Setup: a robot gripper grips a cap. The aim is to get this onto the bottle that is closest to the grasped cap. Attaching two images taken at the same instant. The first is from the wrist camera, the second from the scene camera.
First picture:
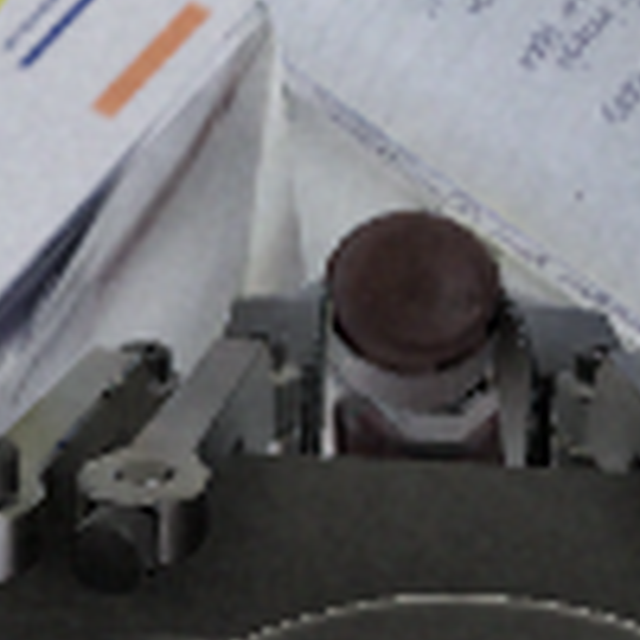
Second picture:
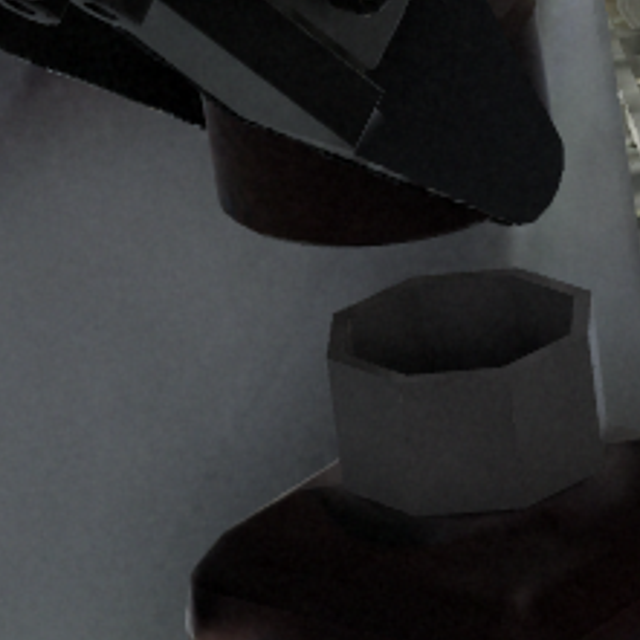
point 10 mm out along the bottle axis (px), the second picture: [446, 210]
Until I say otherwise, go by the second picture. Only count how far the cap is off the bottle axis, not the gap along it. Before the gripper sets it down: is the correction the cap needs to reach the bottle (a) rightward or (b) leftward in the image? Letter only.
a
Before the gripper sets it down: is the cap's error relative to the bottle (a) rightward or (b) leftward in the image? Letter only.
b
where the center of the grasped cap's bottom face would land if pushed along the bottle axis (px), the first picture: [409, 359]
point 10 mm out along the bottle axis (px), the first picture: [442, 327]
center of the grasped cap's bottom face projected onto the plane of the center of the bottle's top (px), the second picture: [405, 317]
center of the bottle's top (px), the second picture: [460, 324]
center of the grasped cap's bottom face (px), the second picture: [388, 181]
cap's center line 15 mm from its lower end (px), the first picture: [415, 286]
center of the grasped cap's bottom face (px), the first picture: [411, 328]
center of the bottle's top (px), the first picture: [439, 353]
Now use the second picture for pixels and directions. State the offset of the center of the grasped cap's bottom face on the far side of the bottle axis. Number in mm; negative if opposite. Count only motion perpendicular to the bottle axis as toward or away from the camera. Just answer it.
2.8
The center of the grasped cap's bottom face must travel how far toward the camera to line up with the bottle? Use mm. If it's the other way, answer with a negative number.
2.8
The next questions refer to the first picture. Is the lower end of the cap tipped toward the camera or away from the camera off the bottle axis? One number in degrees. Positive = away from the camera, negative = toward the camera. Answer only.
0
